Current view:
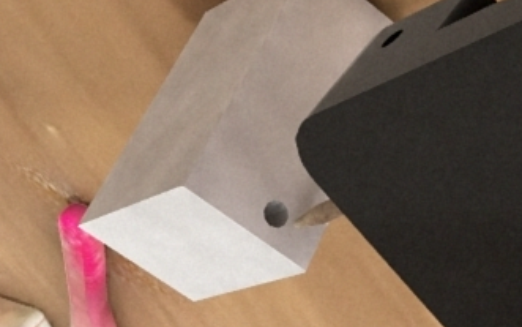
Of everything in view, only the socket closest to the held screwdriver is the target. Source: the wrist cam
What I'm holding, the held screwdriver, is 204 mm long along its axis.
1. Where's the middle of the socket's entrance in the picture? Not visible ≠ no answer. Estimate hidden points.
(276, 214)

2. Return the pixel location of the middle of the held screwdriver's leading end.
(297, 224)

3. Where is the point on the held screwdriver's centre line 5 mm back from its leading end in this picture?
(313, 217)

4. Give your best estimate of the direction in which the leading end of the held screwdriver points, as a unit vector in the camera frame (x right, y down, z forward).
[-0.73, 0.37, 0.57]

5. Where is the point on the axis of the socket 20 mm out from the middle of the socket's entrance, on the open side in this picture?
(333, 195)

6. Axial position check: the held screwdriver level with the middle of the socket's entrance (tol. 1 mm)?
yes

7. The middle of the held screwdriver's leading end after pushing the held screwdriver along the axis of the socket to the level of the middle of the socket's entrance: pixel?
(296, 224)

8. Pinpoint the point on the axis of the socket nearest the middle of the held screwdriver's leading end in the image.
(276, 213)

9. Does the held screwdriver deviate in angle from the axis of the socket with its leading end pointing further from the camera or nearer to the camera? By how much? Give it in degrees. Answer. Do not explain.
nearer, 8°

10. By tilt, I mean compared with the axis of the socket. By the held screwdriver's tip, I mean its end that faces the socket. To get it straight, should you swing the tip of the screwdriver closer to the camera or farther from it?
farther

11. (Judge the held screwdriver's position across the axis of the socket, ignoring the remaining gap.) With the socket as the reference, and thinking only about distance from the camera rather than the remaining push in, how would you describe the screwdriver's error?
Further from the camera than the target

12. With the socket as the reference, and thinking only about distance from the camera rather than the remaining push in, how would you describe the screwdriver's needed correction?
Closer to the camera

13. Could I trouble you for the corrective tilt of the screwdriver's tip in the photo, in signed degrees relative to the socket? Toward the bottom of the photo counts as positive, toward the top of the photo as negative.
-4°

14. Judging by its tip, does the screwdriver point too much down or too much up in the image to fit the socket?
down
